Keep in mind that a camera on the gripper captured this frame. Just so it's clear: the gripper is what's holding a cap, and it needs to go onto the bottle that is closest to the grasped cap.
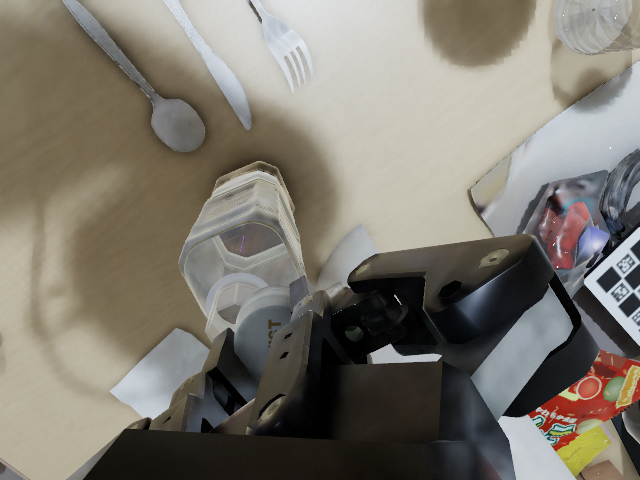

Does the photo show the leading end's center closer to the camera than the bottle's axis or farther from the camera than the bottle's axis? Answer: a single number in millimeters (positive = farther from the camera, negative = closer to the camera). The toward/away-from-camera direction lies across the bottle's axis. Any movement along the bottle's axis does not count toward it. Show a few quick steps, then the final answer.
Leading end at (274, 323), bottle at (237, 329)
Gap along the axis ≈ 5.9 mm
Pushed straight on, it lands at (274, 316)
Its miss has a component of 14.5 px closer to the camera
Scale that way ≈ 2.1 px/mm
Offset = 14.5 / 2.1 = 6.9 mm
Final answer: -6.9
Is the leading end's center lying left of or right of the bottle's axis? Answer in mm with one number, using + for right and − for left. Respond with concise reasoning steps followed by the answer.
Leading end at (274, 323), bottle at (237, 329)
Gap along the axis ≈ 5.9 mm
Pushed straight on, it lands at (274, 316)
Its miss has a component of 36.4 px right
Scale that way ≈ 2.41 px/mm
Offset = 36.4 / 2.41 = 15.1 mm
Final answer: 15.1
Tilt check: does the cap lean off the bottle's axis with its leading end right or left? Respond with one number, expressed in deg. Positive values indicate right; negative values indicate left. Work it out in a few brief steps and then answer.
Leading end at (274, 323)
10 mm back along its center line: (274, 332)
If it were straight, that would be at (274, 337)
The difference has a component of 0.4 px left
At about 2.61 px/mm, that's 0.4 / 2.61 = 0.2 mm
Its back end leans asin(0.2 / 10) = 1° that way, so its leading end points right
Final answer: 1
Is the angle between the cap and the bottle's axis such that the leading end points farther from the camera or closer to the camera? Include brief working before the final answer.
If it were straight, the cap would be seen about 31° from end-on
It's seen about 19° from end-on
Its back end leans 31 - 19 = 12° closer to the camera, so its leading end points farther from the camera
Final answer: farther
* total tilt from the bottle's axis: 11°
